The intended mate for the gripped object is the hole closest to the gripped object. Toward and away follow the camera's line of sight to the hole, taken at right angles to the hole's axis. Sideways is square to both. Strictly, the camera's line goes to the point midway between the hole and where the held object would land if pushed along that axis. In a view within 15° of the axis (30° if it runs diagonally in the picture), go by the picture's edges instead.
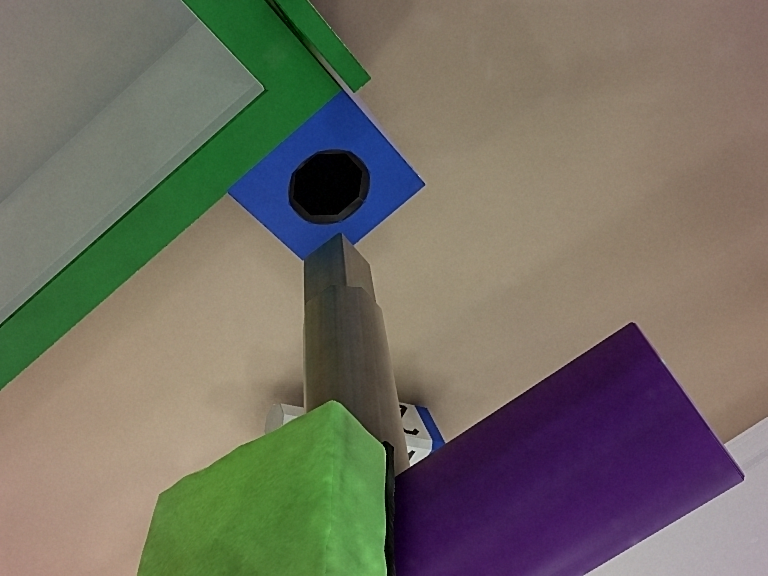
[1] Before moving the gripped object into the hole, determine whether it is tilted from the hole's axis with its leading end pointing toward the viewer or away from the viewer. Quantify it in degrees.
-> Away, 13°

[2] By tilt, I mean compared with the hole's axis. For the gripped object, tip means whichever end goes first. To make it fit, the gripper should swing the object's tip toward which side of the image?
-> Left

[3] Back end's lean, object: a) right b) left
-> b
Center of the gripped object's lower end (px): (335, 255)
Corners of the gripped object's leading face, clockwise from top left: (306, 252), (339, 227), (365, 257), (332, 281)
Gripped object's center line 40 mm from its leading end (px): (348, 389)
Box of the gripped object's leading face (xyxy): [306, 227, 365, 281]
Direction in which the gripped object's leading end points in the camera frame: [-0.09, -0.46, 0.88]
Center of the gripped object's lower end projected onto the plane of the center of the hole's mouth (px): (304, 193)
